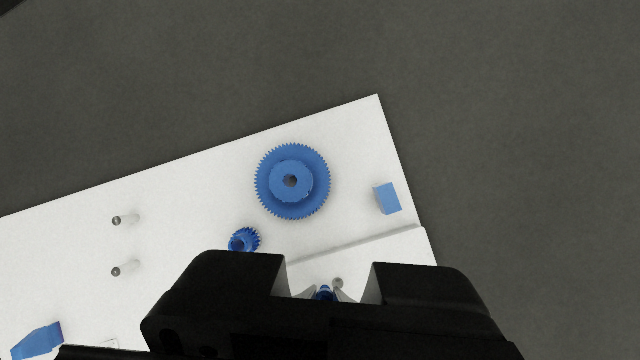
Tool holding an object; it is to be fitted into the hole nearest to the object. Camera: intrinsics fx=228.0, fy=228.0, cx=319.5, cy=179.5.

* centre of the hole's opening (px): [337, 283]
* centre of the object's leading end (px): [324, 290]
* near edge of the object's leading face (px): [325, 284]
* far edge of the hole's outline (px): [337, 289]
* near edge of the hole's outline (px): [337, 277]
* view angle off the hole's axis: 22 deg
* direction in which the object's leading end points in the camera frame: [0.04, 0.24, 0.97]
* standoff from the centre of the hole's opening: 2.8 mm
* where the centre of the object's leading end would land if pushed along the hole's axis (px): [325, 288]
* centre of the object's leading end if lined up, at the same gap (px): [337, 285]
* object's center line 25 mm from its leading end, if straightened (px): [323, 307]
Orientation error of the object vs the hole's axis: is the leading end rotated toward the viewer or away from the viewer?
away
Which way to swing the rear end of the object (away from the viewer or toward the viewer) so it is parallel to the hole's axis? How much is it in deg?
away, 12 deg
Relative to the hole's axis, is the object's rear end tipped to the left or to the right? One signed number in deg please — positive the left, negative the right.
-1
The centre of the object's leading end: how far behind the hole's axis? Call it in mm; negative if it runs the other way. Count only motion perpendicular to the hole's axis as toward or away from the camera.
4.2
